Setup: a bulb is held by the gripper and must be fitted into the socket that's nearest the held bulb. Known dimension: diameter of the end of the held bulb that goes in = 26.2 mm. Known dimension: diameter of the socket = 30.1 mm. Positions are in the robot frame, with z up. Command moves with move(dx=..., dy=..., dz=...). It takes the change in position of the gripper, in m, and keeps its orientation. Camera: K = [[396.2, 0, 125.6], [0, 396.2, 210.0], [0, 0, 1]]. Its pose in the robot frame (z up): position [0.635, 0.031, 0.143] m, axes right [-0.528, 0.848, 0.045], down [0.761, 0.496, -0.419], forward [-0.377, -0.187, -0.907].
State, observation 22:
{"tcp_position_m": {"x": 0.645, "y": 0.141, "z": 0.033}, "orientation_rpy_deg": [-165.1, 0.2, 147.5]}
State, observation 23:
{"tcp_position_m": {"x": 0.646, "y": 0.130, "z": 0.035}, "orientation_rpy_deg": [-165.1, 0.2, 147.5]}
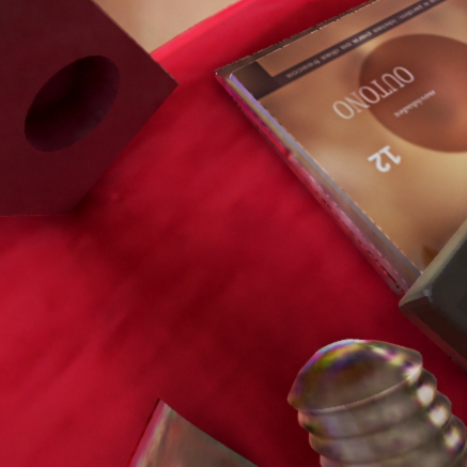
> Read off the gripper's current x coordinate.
0.646 m
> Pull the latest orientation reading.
[-165.1, 0.2, 147.5]
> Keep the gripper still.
move(dx=0.000, dy=0.000, dz=0.000)
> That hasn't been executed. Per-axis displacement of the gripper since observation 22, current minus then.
{"x": 0.001, "y": -0.011, "z": 0.002}
